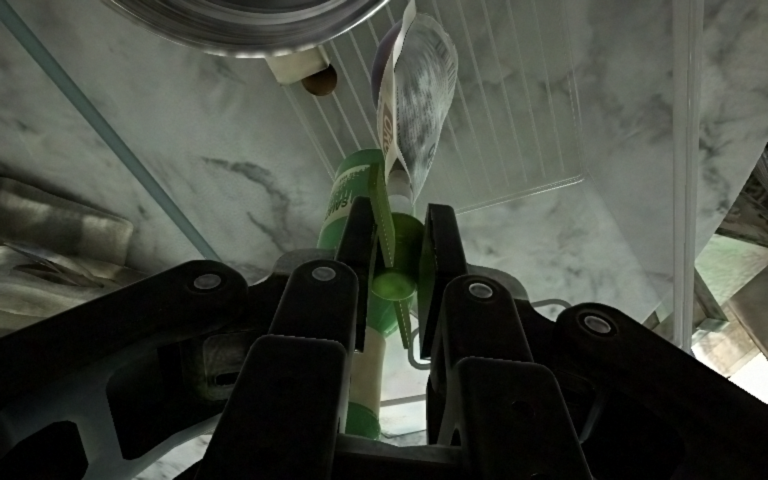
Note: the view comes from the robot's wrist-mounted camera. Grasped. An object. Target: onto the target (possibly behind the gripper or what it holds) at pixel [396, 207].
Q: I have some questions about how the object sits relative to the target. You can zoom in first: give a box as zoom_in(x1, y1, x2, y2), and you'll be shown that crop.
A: zoom_in(300, 160, 460, 320)
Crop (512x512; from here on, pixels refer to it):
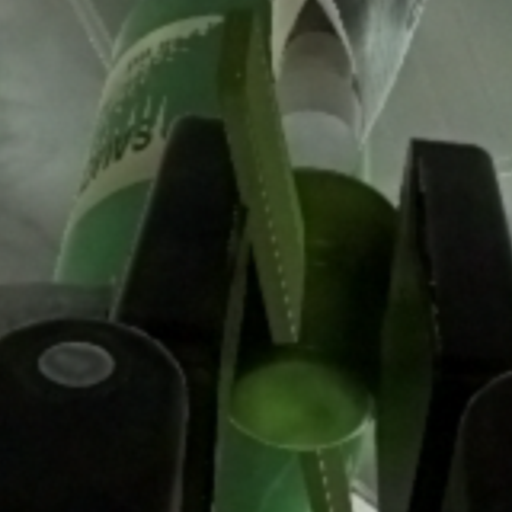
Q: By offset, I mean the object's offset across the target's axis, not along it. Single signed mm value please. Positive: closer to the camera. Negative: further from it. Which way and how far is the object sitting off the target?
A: 2.5
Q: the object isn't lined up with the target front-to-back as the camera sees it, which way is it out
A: forward, toward the camera
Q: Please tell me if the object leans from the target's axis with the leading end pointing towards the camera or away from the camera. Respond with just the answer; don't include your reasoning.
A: Towards
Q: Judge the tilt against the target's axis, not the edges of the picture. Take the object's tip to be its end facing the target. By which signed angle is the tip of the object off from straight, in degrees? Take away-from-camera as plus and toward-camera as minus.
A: -5.4°
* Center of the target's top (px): (309, 152)
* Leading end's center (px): (309, 226)
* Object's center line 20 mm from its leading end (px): (296, 401)
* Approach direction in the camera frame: [0.06, -0.65, 0.76]
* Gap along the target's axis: 14.6 mm
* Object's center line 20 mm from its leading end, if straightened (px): (299, 386)
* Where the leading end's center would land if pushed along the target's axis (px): (314, 131)
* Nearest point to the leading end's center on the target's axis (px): (303, 247)
